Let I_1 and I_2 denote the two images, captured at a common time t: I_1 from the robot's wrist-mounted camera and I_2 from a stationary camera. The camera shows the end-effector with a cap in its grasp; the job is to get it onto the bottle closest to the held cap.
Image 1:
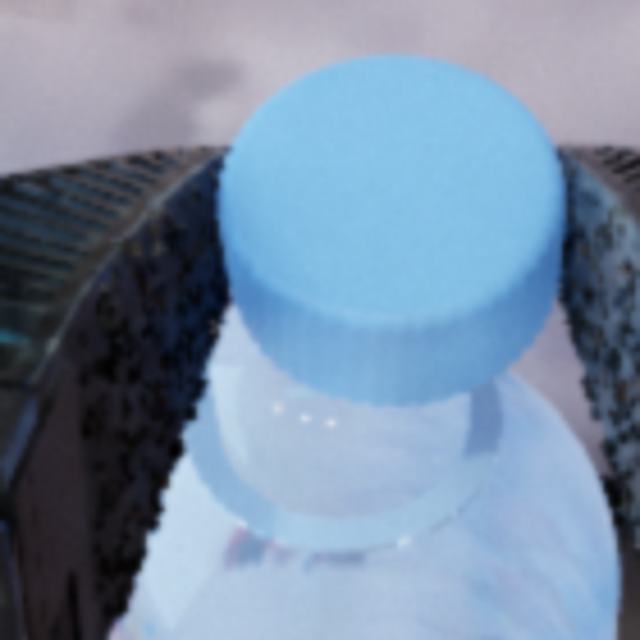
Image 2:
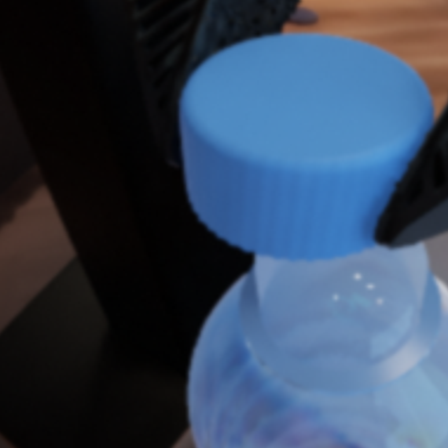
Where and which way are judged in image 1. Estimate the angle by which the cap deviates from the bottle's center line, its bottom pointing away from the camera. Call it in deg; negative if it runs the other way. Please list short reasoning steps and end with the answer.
If it were straight, the cap would be seen about 39° from end-on
It's seen about 33° from end-on
Its top leans 39 - 33 = 6° closer to the camera, so its bottom points farther from the camera
Answer: +6
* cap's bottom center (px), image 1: (395, 266)
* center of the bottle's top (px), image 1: (339, 359)
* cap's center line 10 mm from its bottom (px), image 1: (391, 206)
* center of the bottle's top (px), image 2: (341, 260)
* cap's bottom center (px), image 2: (303, 177)
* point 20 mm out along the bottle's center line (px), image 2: (344, 160)
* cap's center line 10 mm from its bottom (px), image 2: (306, 114)
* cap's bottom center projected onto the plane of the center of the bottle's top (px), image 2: (305, 247)
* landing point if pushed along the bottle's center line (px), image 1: (398, 357)
